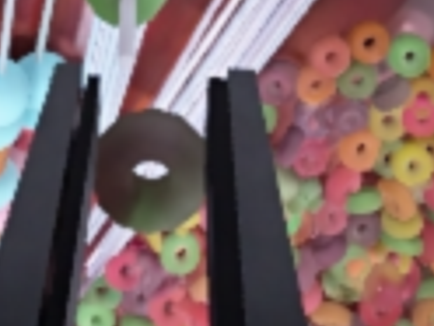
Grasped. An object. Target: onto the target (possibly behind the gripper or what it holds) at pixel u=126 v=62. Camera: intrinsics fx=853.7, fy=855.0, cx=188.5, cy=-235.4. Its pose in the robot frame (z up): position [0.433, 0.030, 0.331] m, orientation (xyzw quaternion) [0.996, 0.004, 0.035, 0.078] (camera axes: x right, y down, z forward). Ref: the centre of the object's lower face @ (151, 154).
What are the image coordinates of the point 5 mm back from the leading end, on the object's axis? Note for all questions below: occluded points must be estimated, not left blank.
(150, 175)
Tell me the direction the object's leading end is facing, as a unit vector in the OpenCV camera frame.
[-0.01, -0.18, 0.98]
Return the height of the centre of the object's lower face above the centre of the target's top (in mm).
23
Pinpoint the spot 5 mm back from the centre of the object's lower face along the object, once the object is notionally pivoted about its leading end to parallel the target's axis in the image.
(152, 174)
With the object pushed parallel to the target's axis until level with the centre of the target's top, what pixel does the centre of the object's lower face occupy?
(148, 77)
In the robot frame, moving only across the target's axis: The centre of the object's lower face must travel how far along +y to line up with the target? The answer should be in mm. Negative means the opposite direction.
3
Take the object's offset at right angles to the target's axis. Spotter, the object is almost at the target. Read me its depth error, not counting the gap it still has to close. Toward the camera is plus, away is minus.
-3 mm
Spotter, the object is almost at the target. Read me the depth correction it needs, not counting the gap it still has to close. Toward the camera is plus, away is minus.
+3 mm
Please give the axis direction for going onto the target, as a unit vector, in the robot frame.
[0.00, 0.00, -1.00]
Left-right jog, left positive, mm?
4 mm
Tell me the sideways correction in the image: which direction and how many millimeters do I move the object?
Left, 4 mm
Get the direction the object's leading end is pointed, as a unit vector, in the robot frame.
[0.06, 0.02, -1.00]
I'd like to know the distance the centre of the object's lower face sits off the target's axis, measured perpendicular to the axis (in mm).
5
